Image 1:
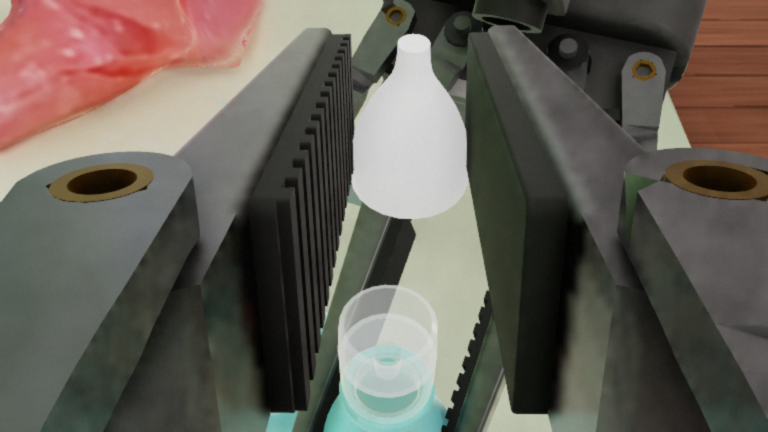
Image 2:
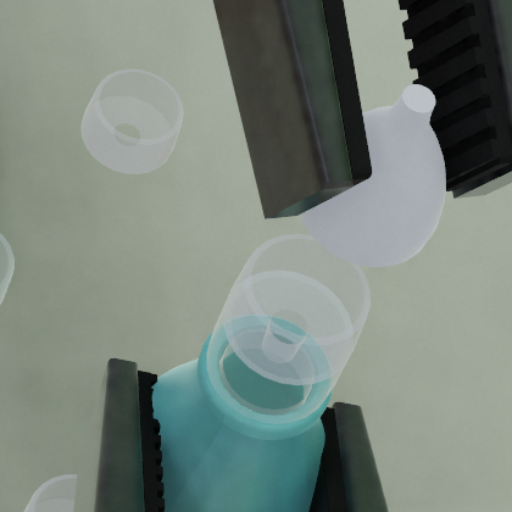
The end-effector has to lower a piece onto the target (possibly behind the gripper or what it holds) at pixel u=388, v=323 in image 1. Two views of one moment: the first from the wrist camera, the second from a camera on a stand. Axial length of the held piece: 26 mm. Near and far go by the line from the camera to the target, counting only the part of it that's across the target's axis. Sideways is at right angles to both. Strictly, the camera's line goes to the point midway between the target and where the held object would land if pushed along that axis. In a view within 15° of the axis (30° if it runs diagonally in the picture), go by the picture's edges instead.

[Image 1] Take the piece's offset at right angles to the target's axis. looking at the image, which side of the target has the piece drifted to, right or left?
right
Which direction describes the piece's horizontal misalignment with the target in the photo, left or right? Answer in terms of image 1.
Right
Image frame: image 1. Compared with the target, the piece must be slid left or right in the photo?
Left
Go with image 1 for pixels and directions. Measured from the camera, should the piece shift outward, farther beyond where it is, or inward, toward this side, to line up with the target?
Inward
